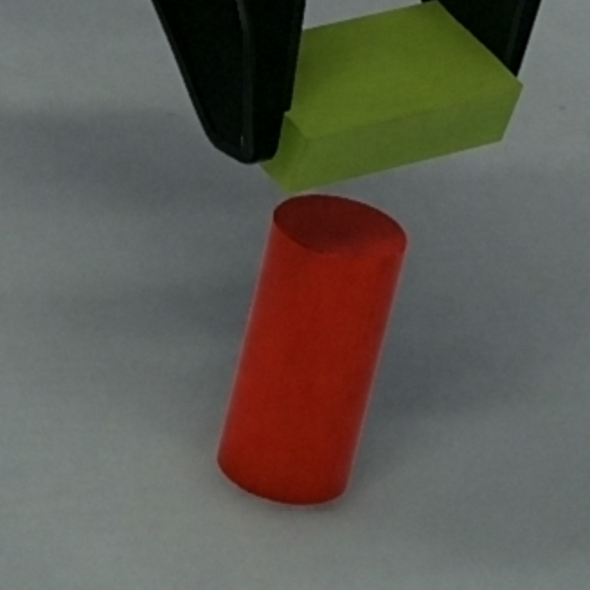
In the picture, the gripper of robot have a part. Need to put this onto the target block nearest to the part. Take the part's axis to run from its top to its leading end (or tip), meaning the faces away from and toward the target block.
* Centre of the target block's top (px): (341, 225)
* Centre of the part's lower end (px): (353, 123)
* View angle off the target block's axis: 64°
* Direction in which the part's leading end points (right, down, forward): [-0.32, 0.77, 0.56]
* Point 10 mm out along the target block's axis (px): (352, 175)
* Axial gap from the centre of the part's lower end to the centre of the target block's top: 19 mm
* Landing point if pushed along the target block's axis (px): (330, 219)
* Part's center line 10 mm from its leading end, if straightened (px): (365, 72)
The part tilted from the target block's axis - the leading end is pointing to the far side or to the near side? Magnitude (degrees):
Far side, 11°
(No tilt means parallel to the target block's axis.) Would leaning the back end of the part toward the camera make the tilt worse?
Yes
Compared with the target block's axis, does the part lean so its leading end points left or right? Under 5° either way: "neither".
Left
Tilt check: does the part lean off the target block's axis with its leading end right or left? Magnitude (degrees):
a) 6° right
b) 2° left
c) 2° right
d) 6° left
d
